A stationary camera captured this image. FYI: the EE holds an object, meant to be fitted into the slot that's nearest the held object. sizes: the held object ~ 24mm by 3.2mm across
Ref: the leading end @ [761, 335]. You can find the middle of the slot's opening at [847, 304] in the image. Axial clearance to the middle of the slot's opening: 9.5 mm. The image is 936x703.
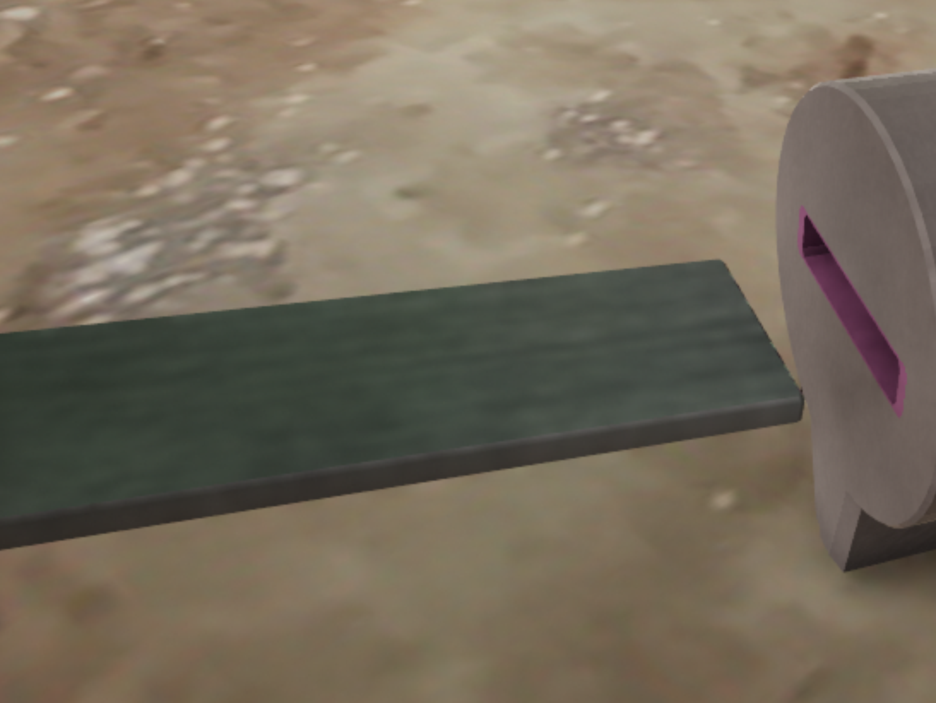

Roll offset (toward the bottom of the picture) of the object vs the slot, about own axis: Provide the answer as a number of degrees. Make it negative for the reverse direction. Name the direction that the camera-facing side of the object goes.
-0.5
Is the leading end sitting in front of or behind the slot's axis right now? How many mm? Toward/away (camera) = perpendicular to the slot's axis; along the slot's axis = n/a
0.0 mm
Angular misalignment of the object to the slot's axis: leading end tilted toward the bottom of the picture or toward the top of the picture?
Down
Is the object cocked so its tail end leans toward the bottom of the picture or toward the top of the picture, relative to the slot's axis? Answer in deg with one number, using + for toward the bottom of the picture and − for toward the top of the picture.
-2.7
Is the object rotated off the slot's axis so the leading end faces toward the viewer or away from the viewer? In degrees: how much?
4.8° away
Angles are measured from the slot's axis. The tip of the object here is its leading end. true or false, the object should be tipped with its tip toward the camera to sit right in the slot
true
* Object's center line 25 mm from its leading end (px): [507, 368]
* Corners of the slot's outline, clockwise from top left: [804, 212], [900, 363], [895, 408], [801, 254]
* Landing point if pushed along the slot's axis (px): [849, 319]
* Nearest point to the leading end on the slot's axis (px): [758, 320]
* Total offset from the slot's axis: 1.5 mm
